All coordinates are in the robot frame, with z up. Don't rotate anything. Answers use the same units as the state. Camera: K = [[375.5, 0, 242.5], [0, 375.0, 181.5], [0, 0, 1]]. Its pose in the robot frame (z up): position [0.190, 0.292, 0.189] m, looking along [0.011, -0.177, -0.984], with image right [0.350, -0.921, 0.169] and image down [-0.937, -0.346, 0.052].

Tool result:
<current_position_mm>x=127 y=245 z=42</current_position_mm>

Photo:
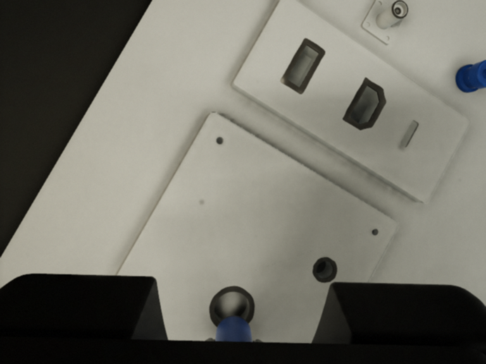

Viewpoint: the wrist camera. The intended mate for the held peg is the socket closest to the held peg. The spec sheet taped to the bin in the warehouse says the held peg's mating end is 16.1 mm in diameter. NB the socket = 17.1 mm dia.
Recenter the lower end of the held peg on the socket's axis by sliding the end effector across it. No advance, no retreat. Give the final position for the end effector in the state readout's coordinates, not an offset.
x=135 y=248 z=42

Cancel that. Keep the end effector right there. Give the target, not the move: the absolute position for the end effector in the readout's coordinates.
x=127 y=245 z=42
